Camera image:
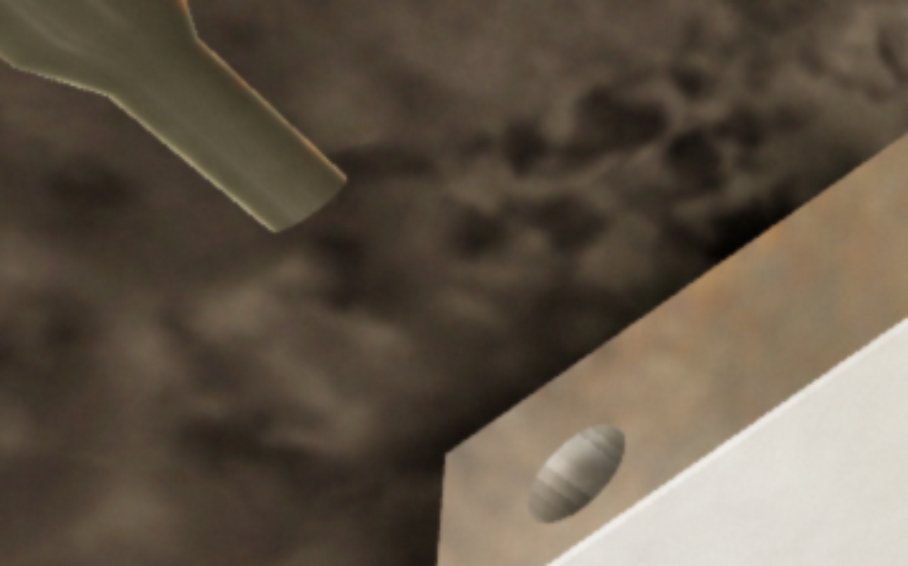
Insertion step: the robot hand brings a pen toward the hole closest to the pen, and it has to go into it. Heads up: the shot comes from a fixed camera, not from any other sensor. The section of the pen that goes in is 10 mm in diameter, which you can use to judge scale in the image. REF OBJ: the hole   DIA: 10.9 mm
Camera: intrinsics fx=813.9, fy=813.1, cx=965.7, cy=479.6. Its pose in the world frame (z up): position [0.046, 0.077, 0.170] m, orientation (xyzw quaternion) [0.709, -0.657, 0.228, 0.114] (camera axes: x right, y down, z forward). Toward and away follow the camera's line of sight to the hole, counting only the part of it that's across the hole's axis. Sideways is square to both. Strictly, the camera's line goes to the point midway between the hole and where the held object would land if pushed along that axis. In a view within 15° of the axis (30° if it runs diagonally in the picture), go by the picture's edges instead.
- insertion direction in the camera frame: [0.40, 0.56, 0.73]
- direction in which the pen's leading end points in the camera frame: [0.35, 0.58, 0.73]
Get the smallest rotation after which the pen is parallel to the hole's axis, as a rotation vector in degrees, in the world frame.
[-3, 0, 2]
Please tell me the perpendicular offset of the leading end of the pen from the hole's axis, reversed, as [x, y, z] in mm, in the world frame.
[-3.8, 1.3, 1.1]
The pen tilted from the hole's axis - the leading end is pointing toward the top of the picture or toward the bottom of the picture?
down
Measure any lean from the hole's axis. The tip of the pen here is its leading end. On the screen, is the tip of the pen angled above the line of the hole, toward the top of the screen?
No
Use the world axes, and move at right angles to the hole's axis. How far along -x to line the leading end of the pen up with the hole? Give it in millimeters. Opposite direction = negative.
3.8
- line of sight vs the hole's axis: 62 degrees
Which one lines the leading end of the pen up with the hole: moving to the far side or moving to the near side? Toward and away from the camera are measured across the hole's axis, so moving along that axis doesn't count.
near side
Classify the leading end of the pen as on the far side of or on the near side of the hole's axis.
far side
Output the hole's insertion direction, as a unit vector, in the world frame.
[-0.41, -0.75, -0.52]
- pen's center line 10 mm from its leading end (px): (153, 66)
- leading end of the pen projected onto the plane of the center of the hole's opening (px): (595, 435)
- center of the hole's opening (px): (576, 472)
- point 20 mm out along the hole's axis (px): (371, 318)
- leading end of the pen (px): (309, 203)
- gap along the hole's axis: 27.1 mm
